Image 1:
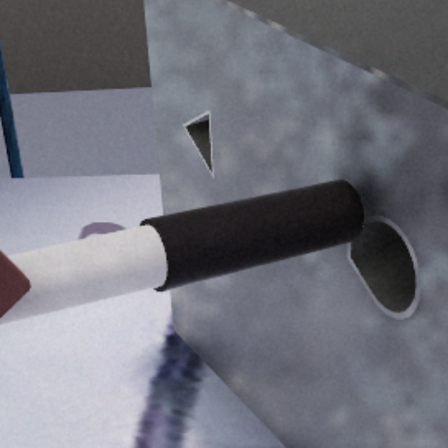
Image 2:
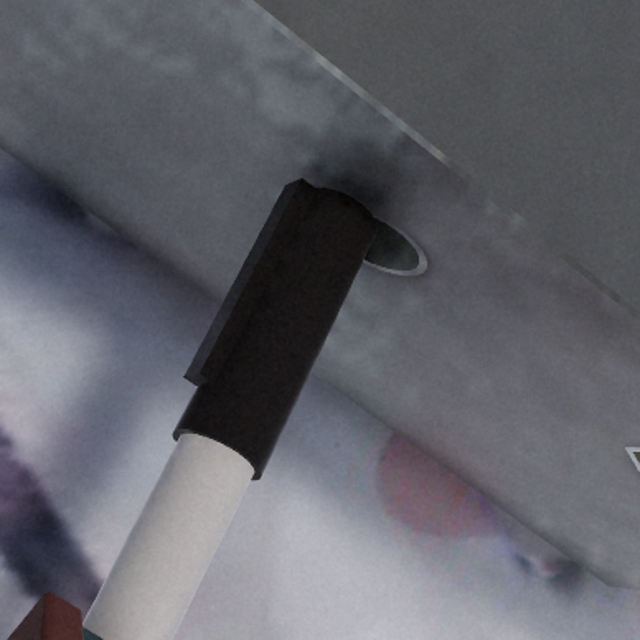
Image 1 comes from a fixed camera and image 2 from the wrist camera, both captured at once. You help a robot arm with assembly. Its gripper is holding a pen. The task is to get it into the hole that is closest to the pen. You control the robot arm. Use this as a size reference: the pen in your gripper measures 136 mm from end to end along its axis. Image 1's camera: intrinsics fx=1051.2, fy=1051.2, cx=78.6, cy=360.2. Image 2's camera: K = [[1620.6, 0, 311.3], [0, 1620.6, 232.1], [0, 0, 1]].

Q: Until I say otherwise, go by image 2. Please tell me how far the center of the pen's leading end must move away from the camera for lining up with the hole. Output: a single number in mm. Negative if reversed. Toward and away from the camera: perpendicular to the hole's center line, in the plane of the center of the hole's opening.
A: +9
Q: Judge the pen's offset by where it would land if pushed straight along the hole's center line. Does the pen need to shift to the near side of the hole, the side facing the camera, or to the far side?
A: far
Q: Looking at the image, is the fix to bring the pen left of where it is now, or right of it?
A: The fix is to bring it right.
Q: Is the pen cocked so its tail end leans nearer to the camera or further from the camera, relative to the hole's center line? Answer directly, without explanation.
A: nearer
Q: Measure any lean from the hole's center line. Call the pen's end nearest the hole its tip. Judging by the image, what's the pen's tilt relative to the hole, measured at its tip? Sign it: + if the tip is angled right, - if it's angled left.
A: -3°
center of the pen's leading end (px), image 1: (344, 207)
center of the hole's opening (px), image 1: (382, 264)
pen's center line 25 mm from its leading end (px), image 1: (204, 240)
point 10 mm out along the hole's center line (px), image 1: (327, 282)
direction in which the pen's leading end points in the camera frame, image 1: [0.92, -0.24, 0.31]
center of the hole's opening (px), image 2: (360, 232)
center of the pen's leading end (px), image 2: (335, 203)
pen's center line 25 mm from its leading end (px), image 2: (245, 381)
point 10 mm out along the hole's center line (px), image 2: (322, 299)
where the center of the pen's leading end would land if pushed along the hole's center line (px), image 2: (343, 190)
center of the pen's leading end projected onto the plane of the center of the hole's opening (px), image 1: (355, 204)
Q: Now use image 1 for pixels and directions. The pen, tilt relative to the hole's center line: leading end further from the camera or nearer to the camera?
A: further
